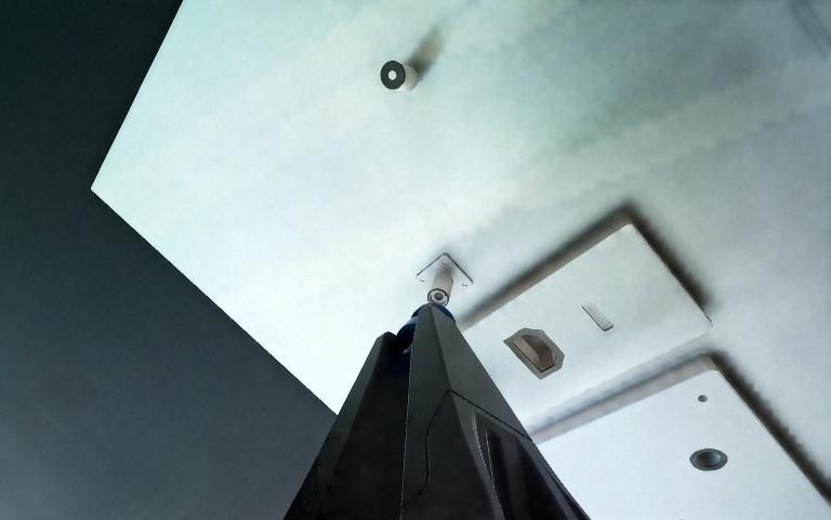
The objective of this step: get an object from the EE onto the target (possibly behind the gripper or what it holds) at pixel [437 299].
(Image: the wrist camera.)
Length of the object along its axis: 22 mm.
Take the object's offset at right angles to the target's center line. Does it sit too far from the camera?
No.
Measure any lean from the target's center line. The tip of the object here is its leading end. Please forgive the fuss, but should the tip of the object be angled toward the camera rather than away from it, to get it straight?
Yes
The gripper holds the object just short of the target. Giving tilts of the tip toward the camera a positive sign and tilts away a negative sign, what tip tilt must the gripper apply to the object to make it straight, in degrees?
+5°
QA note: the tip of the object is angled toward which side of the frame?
Right
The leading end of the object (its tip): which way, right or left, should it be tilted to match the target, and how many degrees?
Left, 11°
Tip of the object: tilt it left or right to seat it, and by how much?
Left by 11°
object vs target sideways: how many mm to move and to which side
1 mm, left
